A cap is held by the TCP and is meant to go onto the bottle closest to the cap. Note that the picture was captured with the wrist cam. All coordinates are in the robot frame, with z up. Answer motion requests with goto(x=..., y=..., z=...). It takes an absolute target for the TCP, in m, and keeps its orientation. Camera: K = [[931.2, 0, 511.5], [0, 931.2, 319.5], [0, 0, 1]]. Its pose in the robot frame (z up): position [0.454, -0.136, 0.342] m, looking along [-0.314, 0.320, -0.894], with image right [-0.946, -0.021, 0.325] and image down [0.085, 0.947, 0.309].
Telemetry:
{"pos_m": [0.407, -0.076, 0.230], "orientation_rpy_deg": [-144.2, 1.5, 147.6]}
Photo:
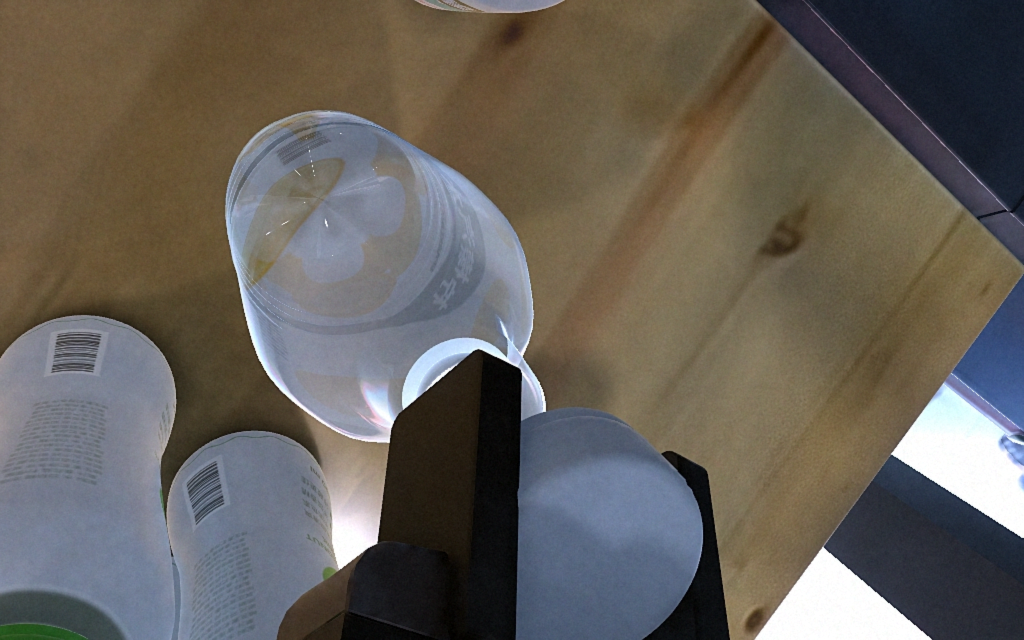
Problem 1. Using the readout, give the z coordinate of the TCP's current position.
0.230
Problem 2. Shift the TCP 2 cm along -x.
goto(x=0.387, y=-0.076, z=0.230)
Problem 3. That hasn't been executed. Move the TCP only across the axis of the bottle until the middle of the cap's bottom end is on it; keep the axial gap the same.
goto(x=0.407, y=-0.074, z=0.230)
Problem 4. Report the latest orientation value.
[-144.2, 1.5, 147.6]
